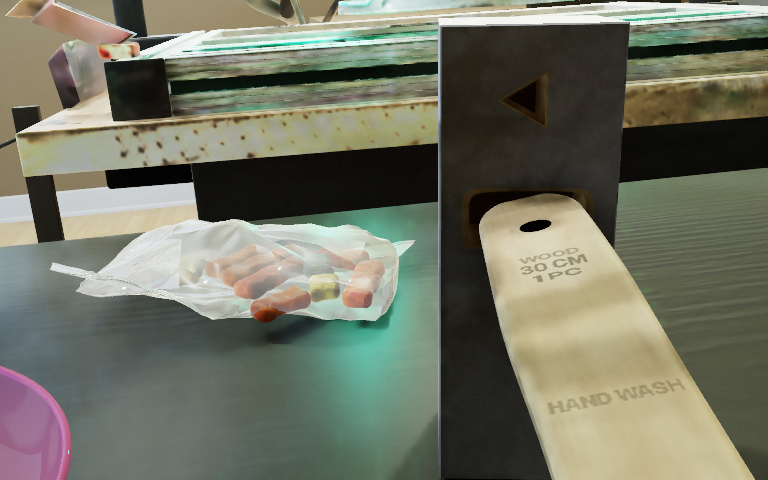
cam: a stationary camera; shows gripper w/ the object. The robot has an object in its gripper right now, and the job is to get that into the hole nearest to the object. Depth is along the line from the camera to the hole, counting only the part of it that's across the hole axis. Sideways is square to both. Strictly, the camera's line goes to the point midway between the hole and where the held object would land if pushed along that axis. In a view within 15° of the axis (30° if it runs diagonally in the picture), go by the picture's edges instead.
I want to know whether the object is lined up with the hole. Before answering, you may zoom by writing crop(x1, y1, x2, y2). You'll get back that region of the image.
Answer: crop(400, 90, 680, 370)
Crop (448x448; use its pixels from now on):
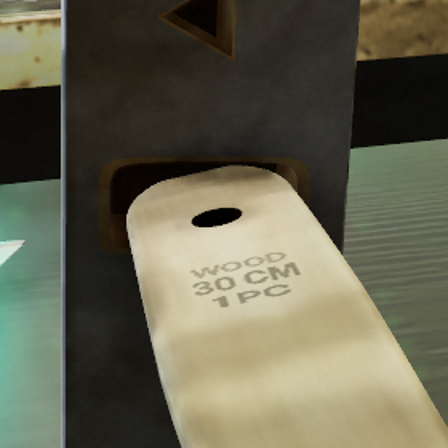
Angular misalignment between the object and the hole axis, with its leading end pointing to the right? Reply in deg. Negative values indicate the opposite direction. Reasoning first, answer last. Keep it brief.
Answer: Leading end at [199, 196]
50 mm back along its center line: [259, 322]
If it were straight, that would be at [251, 325]
The difference has a component of 8.1 px to the right
At about 9.73 px/mm, that's 8.1 / 9.73 = 0.8 mm
Its tail end leans asin(0.8 / 50) = 1° that way, so its leading end points to the left
Answer: -1
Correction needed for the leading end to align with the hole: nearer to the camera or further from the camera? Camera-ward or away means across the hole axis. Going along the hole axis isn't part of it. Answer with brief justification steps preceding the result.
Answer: Leading end at [199, 196], hole at [202, 205]
Gap along the axis ≈ 5.1 mm
Pushed straight in, it lands at [195, 186]
Its miss has a component of 20.6 px nearer to the camera
Scale that way ≈ 6.58 px/mm
Offset = 20.6 / 6.58 = 3.1 mm
Answer: Further
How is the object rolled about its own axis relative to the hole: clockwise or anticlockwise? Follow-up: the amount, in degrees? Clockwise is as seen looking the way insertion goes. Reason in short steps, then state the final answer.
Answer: Across its leading end, its midline runs from [160, 204] to [238, 187]
Matched to the hole, that would run from [159, 196] to [238, 195]
So it's rolled about 13° anticlockwise
Answer: Anticlockwise, 13 deg
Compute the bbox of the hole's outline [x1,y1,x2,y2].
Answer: [109, 161, 299, 248]
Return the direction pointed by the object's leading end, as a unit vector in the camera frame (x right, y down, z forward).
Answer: [0.04, -0.30, 0.95]
